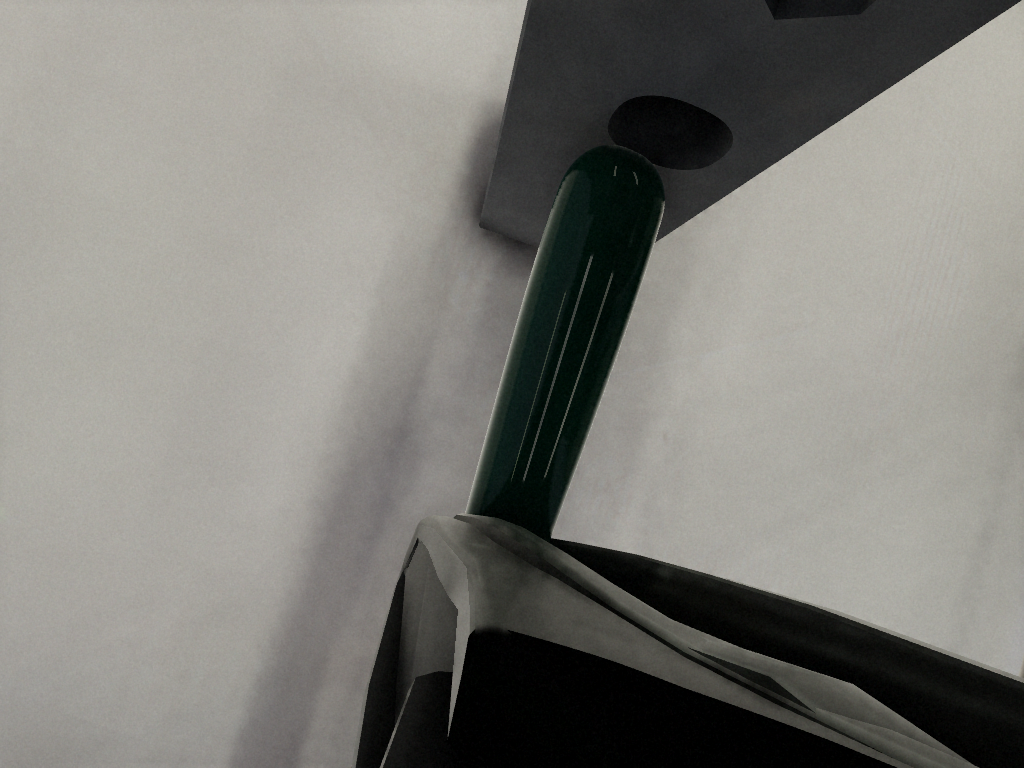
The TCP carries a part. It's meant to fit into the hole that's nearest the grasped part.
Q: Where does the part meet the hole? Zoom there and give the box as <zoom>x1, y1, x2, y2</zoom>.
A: <zoom>280, 0, 870, 590</zoom>
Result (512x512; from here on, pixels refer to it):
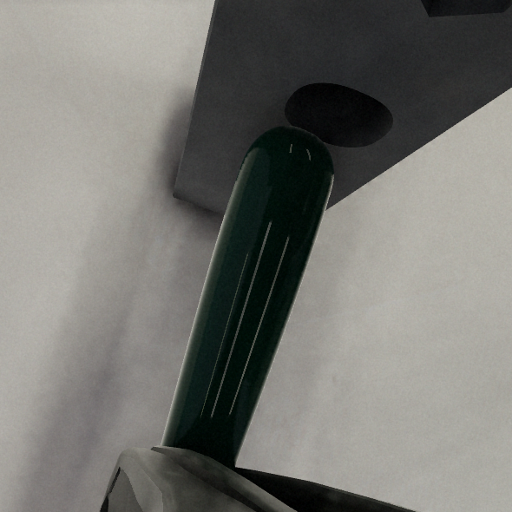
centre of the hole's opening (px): (336, 118)
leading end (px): (299, 133)
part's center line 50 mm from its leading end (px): (208, 419)
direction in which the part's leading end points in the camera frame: [0.30, -0.95, -0.02]
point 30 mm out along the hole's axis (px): (288, 297)
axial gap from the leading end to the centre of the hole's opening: 2.7 mm
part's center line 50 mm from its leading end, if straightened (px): (219, 426)
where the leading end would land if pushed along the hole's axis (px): (303, 118)
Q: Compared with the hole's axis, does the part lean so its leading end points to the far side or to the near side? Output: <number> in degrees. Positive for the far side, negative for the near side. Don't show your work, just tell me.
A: -3
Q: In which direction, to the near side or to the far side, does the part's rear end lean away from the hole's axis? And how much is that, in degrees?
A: far side, 3 deg
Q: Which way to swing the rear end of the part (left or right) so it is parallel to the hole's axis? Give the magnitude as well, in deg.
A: right, 3 deg
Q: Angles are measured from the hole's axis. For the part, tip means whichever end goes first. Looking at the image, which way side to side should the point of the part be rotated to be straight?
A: Left
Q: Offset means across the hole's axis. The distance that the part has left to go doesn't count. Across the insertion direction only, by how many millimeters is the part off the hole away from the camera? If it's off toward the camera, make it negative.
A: +1.2 mm
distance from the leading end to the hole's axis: 5.3 mm
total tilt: 4 deg
